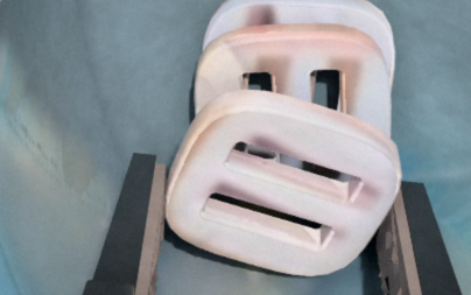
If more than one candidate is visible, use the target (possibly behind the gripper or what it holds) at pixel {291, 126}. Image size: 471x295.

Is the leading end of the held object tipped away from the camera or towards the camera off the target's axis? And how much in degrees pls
5 degrees towards

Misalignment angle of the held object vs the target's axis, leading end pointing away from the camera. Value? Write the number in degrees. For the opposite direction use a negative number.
-5

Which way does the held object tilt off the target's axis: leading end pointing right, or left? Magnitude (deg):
0 degrees

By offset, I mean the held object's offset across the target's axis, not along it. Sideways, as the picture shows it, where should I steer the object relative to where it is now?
Further right

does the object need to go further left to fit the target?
no

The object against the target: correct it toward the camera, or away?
toward the camera

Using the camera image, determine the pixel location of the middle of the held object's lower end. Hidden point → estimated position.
(280, 176)

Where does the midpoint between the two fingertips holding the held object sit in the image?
(273, 205)

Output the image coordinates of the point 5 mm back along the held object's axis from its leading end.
(279, 195)

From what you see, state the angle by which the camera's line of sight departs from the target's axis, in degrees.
35

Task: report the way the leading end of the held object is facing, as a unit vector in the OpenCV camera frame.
[0.06, -0.57, 0.82]

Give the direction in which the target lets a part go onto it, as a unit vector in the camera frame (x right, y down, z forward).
[0.06, -0.49, 0.87]

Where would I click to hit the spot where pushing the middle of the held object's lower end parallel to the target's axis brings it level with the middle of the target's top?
(280, 136)

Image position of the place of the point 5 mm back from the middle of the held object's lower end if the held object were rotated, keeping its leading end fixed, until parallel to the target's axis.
(280, 193)

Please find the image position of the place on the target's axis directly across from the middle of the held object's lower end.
(292, 165)
